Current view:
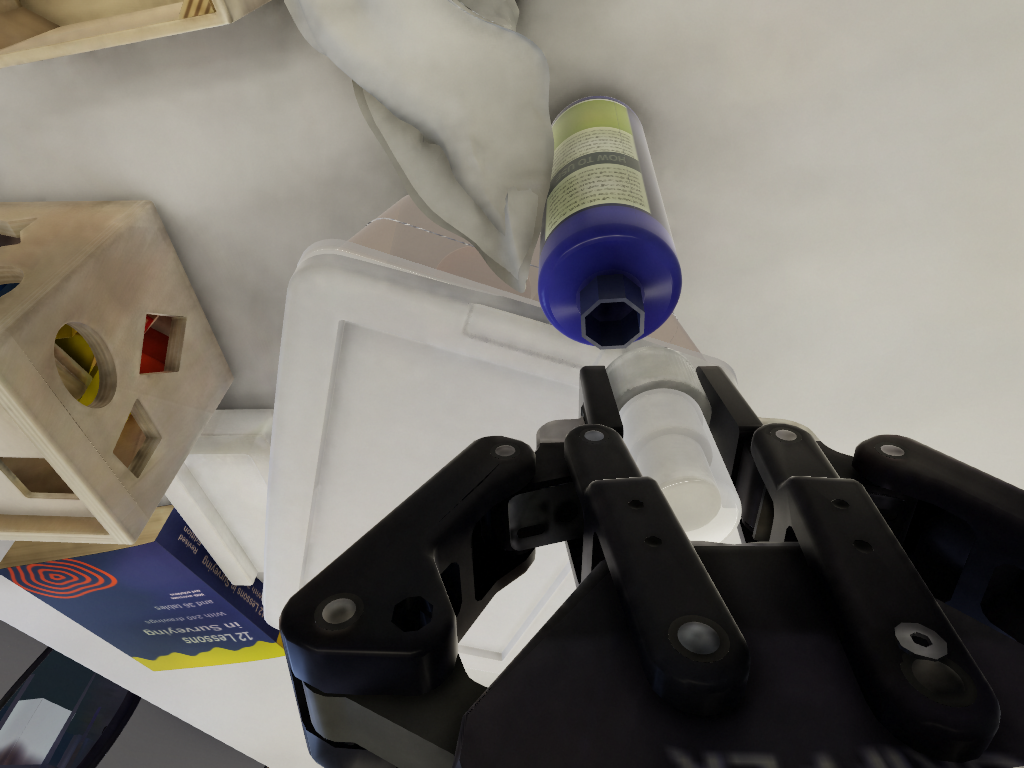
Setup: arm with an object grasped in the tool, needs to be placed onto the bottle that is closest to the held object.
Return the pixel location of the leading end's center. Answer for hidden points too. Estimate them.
(647, 390)
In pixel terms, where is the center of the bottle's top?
(612, 324)
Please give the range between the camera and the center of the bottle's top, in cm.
20.3 cm
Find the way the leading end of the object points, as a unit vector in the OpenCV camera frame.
[0.02, -0.51, 0.86]
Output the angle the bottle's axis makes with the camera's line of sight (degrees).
37 degrees
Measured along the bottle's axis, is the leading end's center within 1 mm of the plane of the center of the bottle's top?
No
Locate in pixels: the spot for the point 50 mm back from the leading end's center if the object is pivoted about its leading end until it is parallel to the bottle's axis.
(671, 547)
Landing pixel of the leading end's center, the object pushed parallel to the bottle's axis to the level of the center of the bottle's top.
(634, 311)
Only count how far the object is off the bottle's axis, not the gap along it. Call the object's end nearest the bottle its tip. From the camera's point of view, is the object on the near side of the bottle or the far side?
The near side.
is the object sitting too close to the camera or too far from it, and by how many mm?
too close to the camera, 3.9 mm
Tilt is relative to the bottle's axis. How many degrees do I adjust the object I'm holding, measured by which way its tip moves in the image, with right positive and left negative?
4°
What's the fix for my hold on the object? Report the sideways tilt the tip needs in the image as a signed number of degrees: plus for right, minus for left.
4°
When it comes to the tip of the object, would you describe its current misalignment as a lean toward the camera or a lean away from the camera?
Away
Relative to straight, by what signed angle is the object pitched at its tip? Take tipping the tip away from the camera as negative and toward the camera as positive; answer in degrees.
-11°
